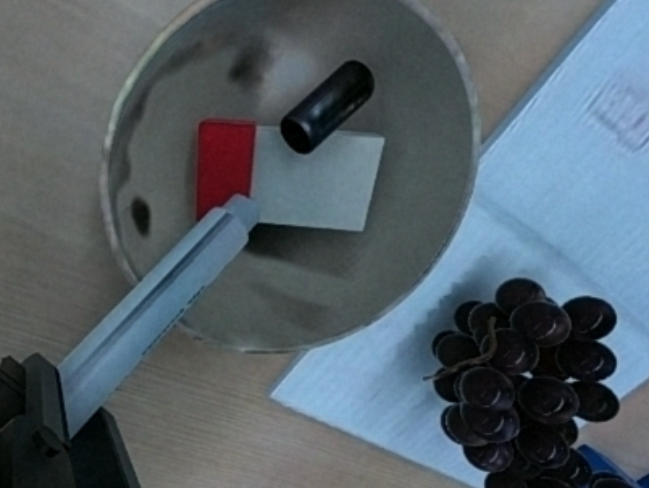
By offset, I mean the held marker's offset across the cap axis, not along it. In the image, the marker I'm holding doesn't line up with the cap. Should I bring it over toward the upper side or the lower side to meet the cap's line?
upper

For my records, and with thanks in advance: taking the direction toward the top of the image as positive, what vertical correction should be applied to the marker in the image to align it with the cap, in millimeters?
+5.9 mm

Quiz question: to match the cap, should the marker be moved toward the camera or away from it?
Away from it

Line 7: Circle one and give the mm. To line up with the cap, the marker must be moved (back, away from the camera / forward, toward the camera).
Back, away from the camera, 2.1 mm

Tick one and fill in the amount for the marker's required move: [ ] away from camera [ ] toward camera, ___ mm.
Away from camera, 2.1 mm

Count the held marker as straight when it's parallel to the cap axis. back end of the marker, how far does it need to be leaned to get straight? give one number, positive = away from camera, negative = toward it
+12°

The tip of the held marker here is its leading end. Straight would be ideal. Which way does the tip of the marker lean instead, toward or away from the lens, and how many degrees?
Away from the lens, 12°
